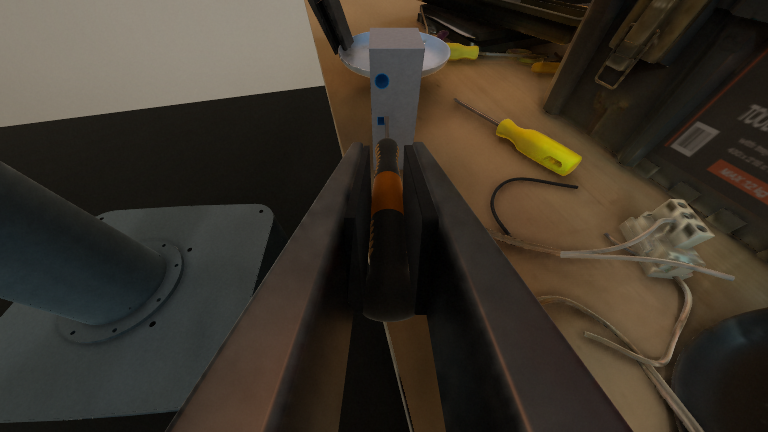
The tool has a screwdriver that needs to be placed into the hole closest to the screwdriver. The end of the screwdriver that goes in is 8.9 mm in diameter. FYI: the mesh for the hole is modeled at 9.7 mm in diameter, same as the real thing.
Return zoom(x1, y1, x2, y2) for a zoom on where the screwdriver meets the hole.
zoom(350, 60, 450, 160)
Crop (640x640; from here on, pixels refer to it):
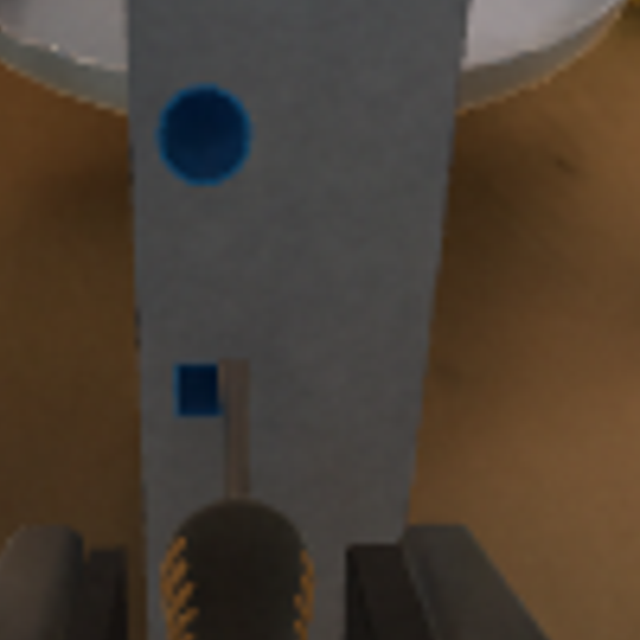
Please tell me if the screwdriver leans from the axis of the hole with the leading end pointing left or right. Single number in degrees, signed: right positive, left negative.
1
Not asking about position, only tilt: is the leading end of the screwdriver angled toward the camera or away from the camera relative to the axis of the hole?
Away
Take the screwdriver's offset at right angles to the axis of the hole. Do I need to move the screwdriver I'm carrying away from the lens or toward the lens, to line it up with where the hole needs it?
I need to move it toward the lens.
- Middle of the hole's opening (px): (204, 136)
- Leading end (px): (234, 362)
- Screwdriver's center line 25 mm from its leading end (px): (236, 474)
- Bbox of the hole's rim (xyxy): [162, 90, 246, 180]
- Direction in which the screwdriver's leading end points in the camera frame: [0.00, -0.71, 0.70]
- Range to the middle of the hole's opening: 20.1 cm
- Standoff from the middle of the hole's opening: 34.1 mm
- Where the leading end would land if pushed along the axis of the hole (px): (226, 208)
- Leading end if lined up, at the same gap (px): (210, 288)
